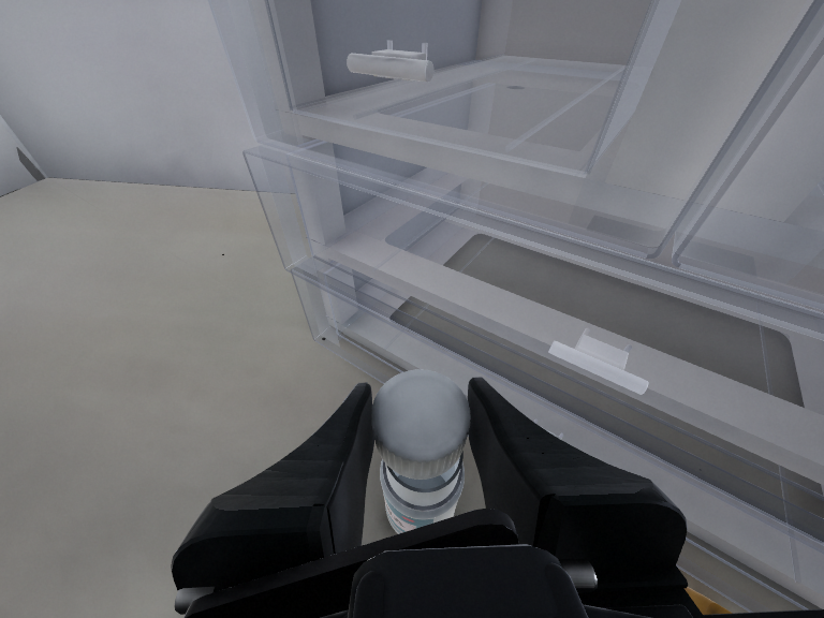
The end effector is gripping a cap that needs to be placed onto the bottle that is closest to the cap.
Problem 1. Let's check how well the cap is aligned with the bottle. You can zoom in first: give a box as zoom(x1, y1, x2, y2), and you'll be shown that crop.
zoom(310, 360, 490, 540)
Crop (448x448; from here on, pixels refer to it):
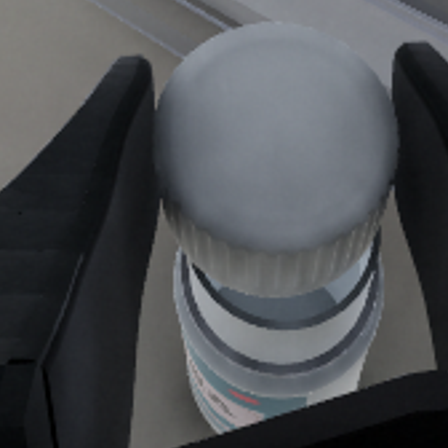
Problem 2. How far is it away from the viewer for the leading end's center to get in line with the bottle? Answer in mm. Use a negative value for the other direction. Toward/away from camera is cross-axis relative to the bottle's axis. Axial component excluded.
-6
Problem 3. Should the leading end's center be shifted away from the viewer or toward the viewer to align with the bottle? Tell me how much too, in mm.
6 mm toward
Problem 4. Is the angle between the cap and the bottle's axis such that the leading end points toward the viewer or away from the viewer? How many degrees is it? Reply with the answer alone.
1 degree away
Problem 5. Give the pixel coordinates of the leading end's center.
[272, 178]
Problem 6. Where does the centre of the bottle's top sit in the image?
[282, 221]
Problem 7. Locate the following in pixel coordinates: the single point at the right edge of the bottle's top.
[381, 229]
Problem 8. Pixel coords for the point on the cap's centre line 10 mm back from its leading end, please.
[274, 148]
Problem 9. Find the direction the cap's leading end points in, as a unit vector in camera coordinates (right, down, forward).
[0.00, 0.71, 0.70]
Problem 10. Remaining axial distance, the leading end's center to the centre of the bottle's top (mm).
2 mm
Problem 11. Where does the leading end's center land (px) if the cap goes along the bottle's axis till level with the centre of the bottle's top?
[272, 185]
